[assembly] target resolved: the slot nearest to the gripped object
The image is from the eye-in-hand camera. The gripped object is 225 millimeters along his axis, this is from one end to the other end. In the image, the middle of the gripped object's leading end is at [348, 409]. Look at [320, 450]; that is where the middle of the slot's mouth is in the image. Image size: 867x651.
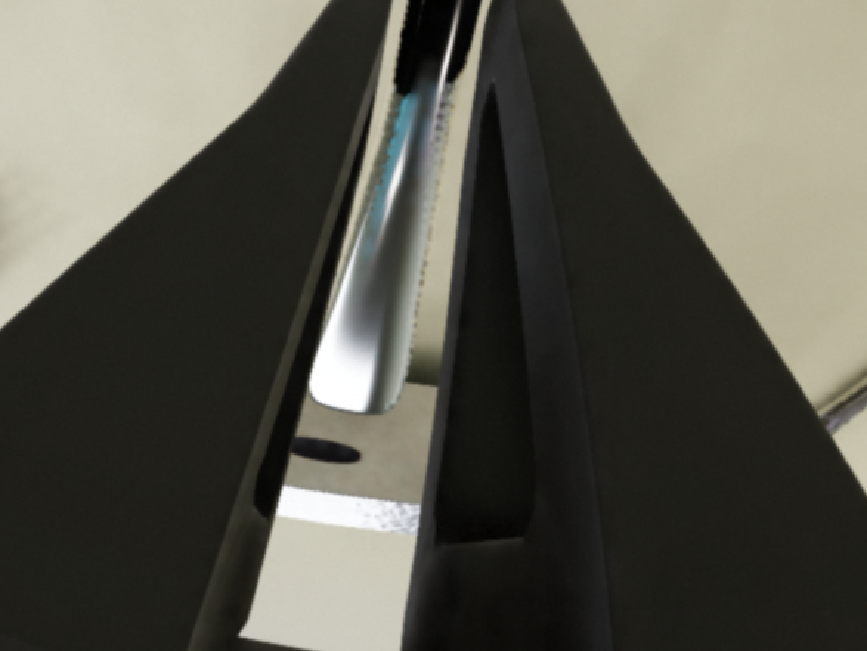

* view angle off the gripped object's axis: 27 deg
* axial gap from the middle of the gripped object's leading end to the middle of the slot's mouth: 32.1 mm
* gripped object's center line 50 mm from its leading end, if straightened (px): [382, 273]
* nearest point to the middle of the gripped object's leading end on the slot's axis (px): [332, 393]
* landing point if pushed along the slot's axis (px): [334, 464]
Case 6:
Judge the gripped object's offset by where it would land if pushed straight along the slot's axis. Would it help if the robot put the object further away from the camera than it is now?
Yes
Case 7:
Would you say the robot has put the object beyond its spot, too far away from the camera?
No
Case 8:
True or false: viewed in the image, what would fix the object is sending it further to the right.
False
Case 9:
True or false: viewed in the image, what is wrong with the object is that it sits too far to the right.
True
